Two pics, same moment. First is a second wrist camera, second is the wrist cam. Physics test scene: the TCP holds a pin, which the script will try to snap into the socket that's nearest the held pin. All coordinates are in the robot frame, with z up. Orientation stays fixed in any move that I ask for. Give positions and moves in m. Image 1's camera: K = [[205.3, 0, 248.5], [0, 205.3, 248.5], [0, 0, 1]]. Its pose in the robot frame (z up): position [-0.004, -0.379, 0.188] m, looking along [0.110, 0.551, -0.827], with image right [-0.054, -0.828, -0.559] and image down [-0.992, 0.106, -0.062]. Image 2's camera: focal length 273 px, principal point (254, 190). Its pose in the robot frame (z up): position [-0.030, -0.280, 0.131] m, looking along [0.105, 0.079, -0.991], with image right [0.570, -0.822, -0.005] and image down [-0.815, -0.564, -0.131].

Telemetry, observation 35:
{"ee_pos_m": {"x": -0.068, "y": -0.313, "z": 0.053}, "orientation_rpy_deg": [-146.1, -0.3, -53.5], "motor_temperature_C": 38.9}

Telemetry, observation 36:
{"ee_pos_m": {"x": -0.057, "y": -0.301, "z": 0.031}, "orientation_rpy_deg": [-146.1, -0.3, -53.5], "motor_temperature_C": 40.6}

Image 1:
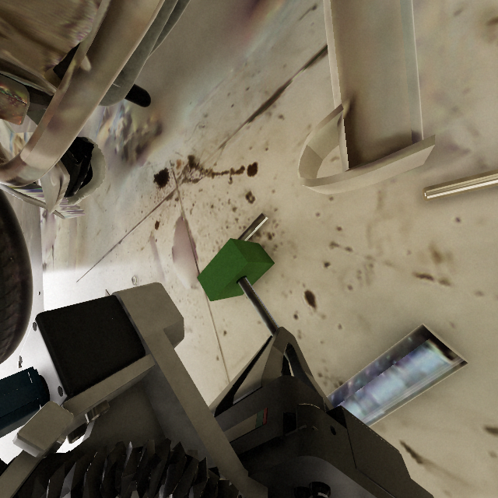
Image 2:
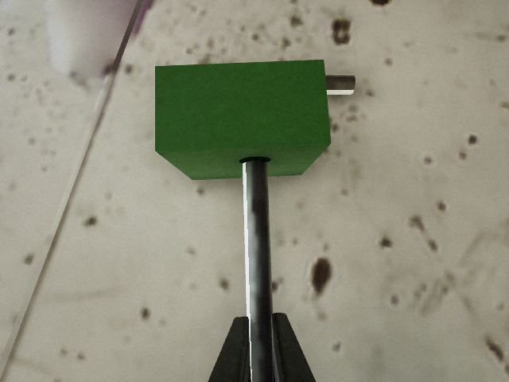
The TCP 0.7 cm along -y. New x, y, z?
{"x": -0.057, "y": -0.308, "z": 0.031}
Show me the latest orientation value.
[-146.1, -0.3, -53.5]
